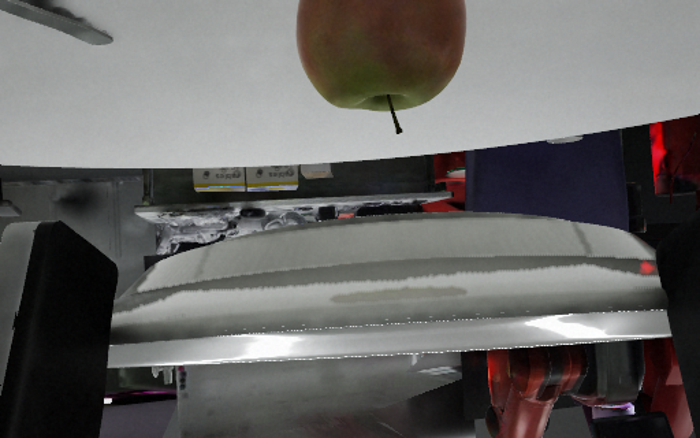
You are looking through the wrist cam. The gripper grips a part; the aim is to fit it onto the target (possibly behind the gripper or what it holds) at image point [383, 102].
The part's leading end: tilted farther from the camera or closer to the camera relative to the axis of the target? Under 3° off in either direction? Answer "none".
farther
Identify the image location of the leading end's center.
(387, 261)
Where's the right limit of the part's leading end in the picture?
(588, 247)
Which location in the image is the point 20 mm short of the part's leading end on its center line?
(391, 317)
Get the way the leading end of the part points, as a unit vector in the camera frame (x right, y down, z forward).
[-0.05, -0.97, 0.24]
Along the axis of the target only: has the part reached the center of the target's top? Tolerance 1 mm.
no
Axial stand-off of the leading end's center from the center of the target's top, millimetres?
62.5 mm
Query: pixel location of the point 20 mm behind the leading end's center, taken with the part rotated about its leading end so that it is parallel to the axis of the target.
(391, 317)
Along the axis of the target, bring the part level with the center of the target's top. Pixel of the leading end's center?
(375, 89)
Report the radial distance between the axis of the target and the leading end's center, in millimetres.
22.6
